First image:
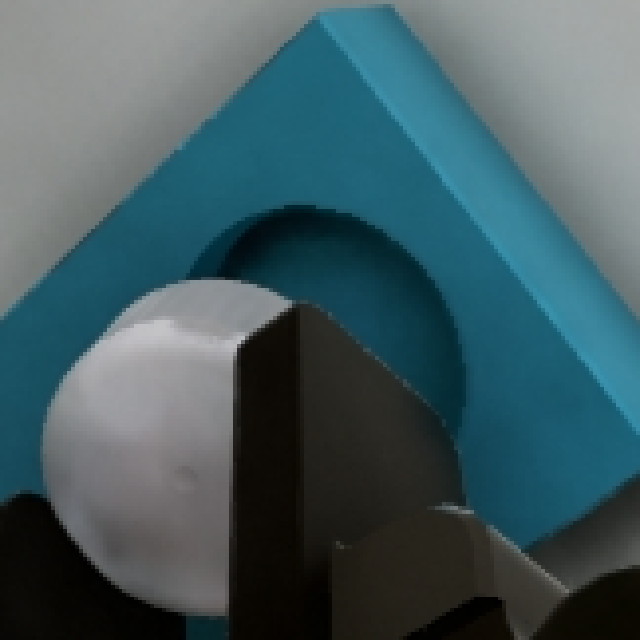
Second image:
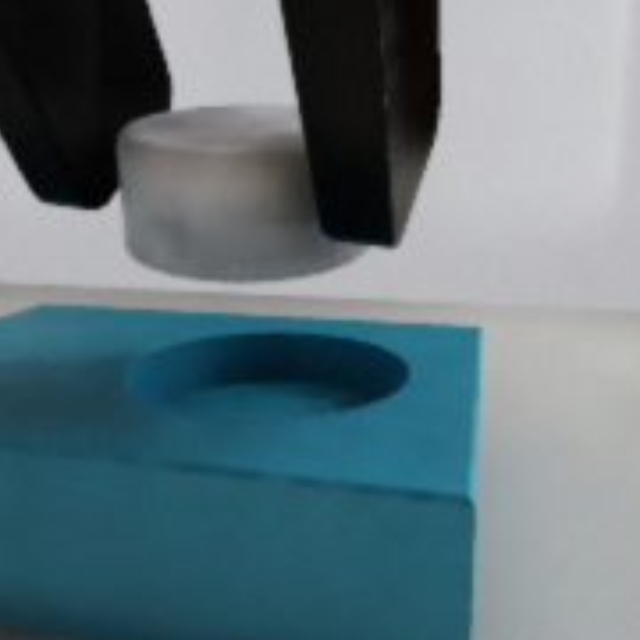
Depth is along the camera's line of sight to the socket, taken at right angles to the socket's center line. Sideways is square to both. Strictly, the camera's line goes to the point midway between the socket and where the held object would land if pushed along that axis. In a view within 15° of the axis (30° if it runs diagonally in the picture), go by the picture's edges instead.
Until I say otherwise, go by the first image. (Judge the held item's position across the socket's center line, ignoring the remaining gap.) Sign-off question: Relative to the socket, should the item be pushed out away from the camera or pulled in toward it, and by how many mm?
In toward the camera, 1.6 mm
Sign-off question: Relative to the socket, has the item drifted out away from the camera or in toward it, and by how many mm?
Out away from the camera, 1.6 mm
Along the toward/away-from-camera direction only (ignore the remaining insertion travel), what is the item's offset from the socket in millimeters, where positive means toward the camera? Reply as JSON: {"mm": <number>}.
{"mm": -1.6}
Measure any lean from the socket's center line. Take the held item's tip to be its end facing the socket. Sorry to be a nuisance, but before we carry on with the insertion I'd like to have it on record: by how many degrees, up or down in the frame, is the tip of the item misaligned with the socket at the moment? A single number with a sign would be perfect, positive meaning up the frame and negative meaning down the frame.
+12°
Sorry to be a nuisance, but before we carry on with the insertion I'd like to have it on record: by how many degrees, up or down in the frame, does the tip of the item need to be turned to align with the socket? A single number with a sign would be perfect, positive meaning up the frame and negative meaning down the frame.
-12°
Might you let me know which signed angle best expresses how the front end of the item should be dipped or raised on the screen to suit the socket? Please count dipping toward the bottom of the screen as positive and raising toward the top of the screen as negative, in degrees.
+12°
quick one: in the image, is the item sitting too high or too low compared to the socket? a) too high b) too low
b
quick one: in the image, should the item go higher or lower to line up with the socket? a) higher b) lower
a
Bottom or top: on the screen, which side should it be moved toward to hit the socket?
top
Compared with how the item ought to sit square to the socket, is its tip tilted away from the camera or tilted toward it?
Away from the camera
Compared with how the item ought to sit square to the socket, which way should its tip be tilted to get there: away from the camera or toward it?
Toward it
